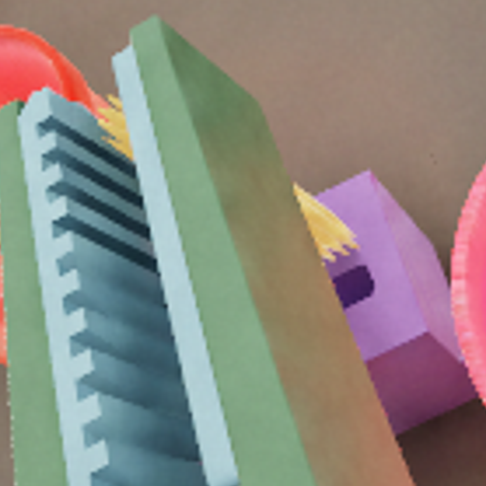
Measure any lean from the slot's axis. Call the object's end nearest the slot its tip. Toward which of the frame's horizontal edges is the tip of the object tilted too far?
Toward the top edge
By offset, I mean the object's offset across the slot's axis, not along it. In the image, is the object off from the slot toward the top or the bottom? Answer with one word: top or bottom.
top
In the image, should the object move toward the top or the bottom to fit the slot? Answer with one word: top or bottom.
bottom
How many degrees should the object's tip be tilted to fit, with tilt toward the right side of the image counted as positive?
-3°
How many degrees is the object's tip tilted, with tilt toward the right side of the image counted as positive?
3°
